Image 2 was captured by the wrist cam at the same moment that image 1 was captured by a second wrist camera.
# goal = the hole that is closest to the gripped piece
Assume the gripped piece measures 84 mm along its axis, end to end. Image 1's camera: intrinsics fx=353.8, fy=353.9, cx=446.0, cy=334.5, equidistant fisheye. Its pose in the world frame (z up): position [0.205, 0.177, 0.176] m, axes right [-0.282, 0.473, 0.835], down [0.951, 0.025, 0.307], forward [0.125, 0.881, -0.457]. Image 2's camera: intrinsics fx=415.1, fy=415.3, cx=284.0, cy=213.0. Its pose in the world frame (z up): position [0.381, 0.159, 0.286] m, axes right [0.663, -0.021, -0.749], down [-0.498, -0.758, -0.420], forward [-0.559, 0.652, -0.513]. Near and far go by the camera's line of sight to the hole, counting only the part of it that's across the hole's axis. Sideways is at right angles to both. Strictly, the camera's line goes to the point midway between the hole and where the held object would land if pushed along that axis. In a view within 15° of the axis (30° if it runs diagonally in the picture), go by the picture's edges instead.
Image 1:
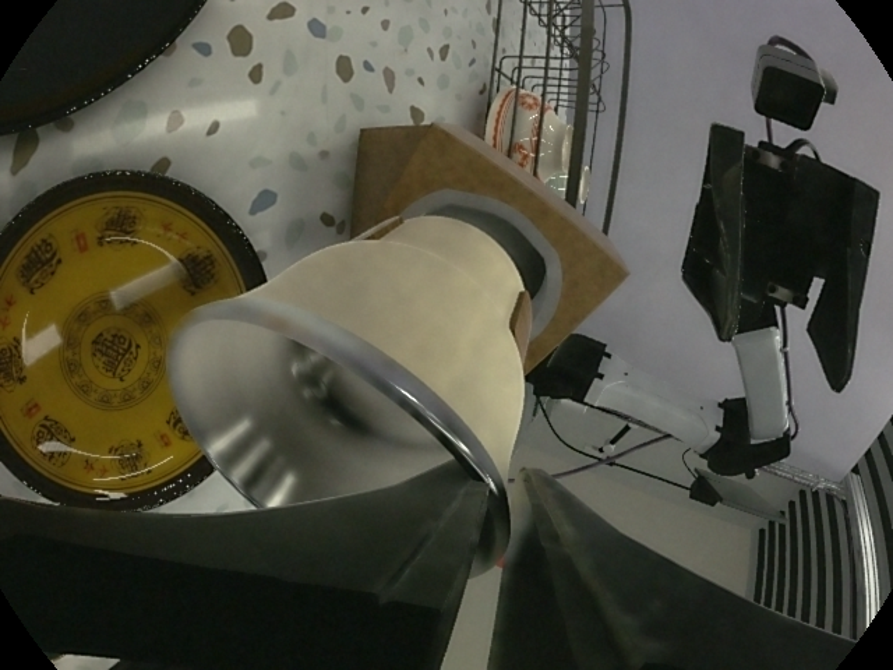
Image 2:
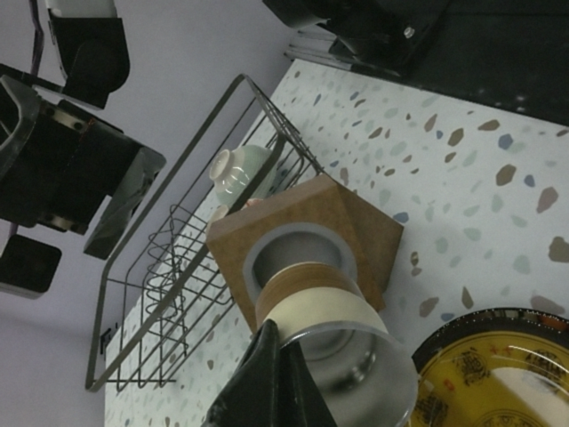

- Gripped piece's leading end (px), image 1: [438, 301]
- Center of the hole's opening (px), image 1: [467, 280]
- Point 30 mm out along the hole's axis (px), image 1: [451, 313]
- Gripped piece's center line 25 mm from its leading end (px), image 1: [413, 336]
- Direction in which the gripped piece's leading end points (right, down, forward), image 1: [0.29, -0.50, 0.82]
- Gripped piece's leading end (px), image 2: [307, 306]
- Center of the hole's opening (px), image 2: [300, 278]
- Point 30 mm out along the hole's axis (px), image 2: [305, 296]
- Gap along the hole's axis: 31 mm
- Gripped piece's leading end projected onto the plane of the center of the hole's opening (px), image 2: [302, 286]
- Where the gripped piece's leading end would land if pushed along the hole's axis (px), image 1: [456, 270]

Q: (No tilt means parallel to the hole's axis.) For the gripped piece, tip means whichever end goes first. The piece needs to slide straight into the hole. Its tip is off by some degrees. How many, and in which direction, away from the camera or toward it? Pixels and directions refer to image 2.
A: 3 degrees, toward the camera.

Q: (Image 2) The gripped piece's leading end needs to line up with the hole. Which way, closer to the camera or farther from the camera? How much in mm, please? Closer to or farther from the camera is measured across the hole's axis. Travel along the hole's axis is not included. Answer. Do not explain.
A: 7 mm closer

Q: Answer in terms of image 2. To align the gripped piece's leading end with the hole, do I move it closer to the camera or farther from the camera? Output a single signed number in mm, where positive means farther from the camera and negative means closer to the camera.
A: -7

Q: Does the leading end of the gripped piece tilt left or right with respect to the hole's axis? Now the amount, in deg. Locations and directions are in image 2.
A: 1° left
